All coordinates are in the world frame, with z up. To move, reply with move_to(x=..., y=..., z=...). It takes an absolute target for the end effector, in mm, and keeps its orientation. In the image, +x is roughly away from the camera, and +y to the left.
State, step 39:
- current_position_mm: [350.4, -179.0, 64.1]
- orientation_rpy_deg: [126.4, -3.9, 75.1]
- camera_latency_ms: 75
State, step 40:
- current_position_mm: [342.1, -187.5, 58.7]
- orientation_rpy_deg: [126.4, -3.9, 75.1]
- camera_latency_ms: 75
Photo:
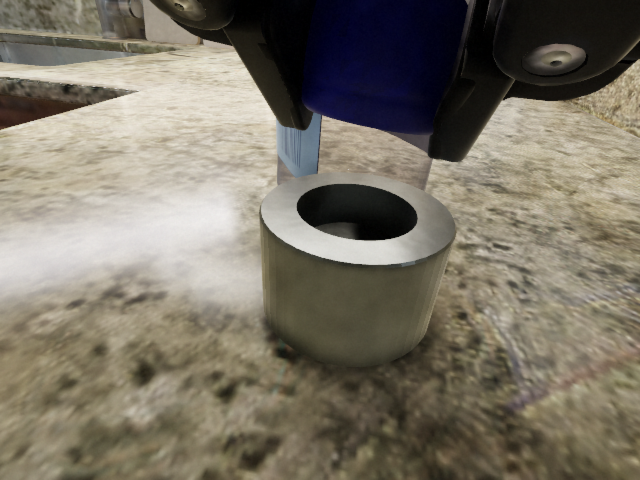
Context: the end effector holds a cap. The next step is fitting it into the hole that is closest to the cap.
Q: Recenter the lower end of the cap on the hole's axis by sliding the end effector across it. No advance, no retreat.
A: move_to(x=349.4, y=-187.8, z=58.7)
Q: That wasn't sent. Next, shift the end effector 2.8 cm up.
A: move_to(x=342.1, y=-187.5, z=86.7)
